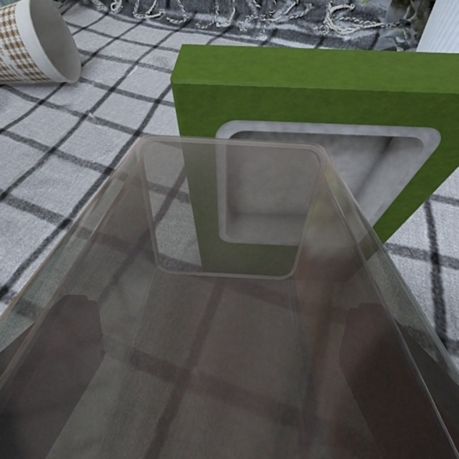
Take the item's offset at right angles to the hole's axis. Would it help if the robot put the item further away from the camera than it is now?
Yes
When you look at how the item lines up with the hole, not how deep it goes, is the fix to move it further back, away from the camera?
Yes
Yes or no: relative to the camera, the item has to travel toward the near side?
No
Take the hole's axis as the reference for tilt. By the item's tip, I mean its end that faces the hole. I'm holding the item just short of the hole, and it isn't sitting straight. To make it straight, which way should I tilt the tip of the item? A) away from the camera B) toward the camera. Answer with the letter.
B
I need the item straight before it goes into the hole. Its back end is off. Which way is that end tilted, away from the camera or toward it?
Toward the camera.
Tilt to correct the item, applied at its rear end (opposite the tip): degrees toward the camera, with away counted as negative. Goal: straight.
-18°
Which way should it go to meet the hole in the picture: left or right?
Right
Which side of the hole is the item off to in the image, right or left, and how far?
Left, 27.6 mm
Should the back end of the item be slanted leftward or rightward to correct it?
It should be slanted leftward.
